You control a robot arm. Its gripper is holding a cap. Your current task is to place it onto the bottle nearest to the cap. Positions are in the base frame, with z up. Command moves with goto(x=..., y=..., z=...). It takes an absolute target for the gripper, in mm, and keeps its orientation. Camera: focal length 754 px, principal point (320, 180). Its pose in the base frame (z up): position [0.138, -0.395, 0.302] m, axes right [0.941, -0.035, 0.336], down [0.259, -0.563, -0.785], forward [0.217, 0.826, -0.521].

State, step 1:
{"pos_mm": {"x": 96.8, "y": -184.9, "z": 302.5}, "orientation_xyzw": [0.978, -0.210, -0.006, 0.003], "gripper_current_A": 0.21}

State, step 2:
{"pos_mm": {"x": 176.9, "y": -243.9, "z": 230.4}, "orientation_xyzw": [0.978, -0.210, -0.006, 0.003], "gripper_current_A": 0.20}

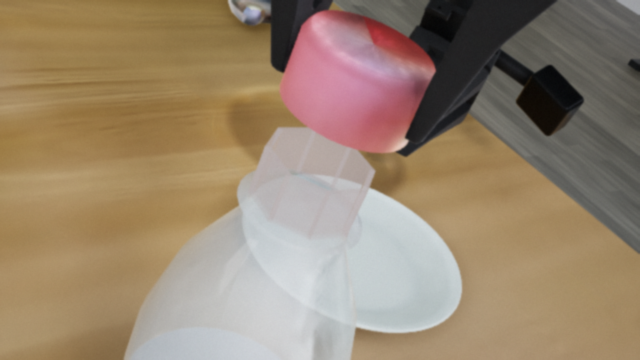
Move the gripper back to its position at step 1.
goto(x=96.8, y=-184.9, z=302.5)
